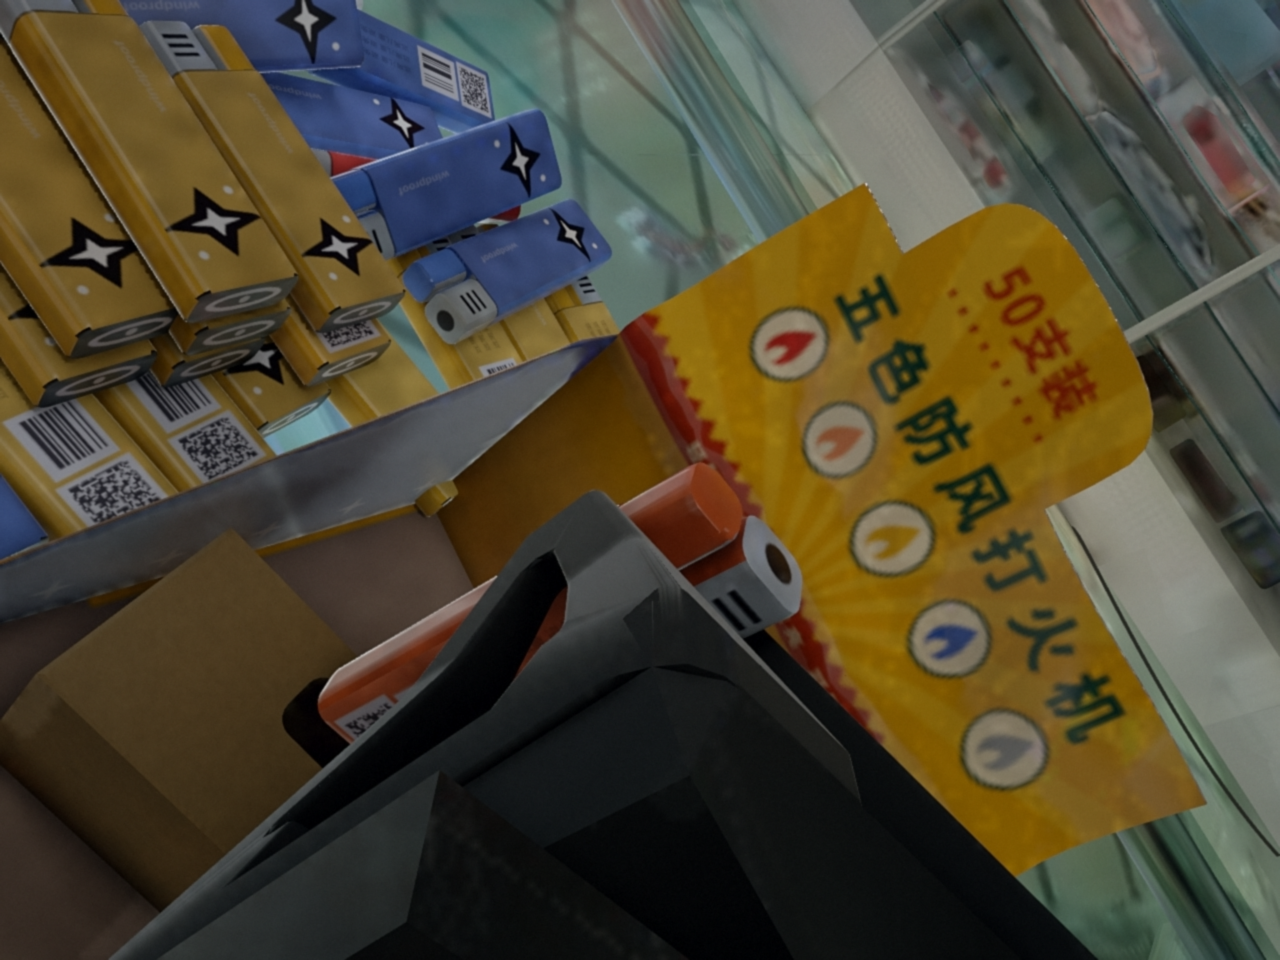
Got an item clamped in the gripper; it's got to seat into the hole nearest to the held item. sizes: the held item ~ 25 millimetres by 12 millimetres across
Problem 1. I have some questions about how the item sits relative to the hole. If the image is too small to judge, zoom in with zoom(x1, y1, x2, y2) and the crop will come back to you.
zoom(200, 400, 760, 960)
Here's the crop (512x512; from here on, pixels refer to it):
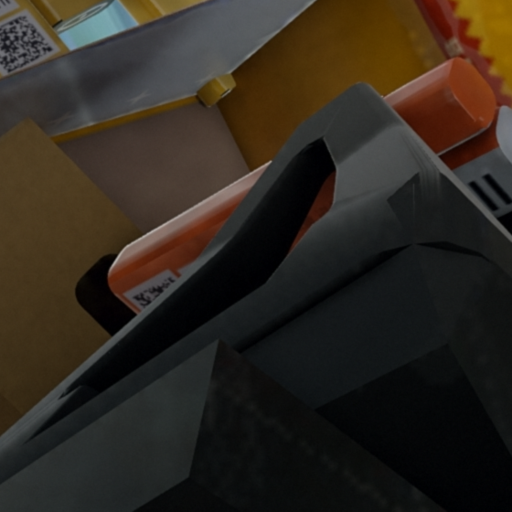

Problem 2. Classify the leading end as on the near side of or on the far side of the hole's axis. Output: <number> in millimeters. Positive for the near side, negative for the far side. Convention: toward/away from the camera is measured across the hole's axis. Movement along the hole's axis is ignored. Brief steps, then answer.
Leading end at (161, 302), hole at (137, 315)
Gap along the axis ≈ 4.4 mm
Pushed straight in, it lands at (151, 308)
Its miss has a component of 15.2 px to the far side
Scale that way ≈ 4.81 px/mm
Offset = 15.2 / 4.81 = 3.2 mm
Answer: -3.2

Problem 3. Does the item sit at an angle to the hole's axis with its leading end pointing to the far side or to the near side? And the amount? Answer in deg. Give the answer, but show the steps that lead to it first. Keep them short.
Leading end at (161, 302)
50 mm back along its center line: (349, 203)
If it were straight, that would be at (307, 216)
The difference has a component of 46.6 px to the far side
At about 4.67 px/mm, that's 46.6 / 4.67 = 10.0 mm
Its tail end leans asin(10.0 / 50) = 12° that way, so its leading end points to the near side
Answer: 12 deg to the near side

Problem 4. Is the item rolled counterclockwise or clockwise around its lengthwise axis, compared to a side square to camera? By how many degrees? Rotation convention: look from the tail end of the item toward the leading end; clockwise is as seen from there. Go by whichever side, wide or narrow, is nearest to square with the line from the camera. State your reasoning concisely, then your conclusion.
Across its leading end, its midline runs from (114, 260) to (206, 341)
Square to the camera, that would run from (133, 243) to (189, 361)
So it's rolled about 28° counterclockwise
Answer: 28 deg counterclockwise

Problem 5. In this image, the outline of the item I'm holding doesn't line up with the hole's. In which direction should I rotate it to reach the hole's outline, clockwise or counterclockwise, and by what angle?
Clockwise, 8°.

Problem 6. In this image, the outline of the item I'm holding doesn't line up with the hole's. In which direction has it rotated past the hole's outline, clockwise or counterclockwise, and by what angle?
Counterclockwise, 8°.

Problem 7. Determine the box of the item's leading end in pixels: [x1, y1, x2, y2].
[99, 238, 217, 366]

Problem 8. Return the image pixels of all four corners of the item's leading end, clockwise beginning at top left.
(128, 238), (217, 318), (194, 366), (99, 283)

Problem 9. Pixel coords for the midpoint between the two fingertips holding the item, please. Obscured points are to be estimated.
(398, 159)

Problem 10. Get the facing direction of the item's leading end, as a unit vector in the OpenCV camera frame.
[-0.76, 0.45, 0.48]
